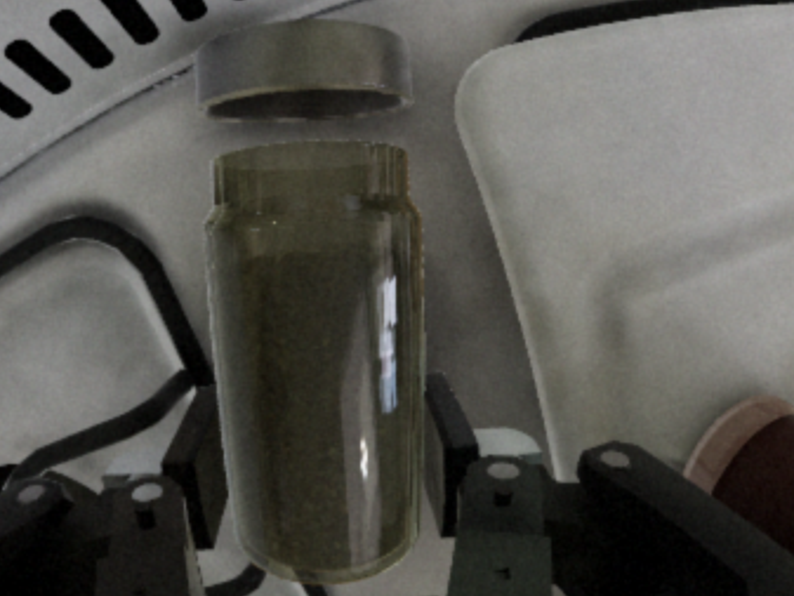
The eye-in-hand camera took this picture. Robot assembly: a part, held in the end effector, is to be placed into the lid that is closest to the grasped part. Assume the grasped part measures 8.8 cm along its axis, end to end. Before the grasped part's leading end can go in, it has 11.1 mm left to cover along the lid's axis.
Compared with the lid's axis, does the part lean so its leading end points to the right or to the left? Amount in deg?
0°

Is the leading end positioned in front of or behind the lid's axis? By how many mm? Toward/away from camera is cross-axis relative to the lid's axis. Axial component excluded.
Can't tell exactly from this view: probably between 12.0 mm in front and 2.0 mm behind. I'd look again from closer, or from another side.

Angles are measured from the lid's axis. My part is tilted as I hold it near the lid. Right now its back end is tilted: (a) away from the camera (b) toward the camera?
b

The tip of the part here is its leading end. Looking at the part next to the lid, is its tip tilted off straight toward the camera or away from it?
Its tip is tilted off away from the camera.

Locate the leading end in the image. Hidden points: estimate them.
(308, 156)

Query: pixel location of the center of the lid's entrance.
(304, 107)

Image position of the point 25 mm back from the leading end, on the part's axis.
(314, 275)

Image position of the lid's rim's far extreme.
(304, 119)

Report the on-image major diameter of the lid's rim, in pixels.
195

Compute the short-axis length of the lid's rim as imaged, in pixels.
29

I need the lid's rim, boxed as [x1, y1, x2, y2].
[207, 89, 402, 121]

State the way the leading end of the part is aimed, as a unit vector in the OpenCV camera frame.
[-0.05, -0.96, -0.27]

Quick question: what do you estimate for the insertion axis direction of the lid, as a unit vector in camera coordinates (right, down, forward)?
[-0.06, -0.93, -0.36]

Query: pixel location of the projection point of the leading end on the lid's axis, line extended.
(306, 157)

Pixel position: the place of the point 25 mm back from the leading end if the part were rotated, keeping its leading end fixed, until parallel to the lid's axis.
(315, 273)

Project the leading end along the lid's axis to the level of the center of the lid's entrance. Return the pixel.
(305, 104)

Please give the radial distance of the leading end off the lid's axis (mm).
3.5
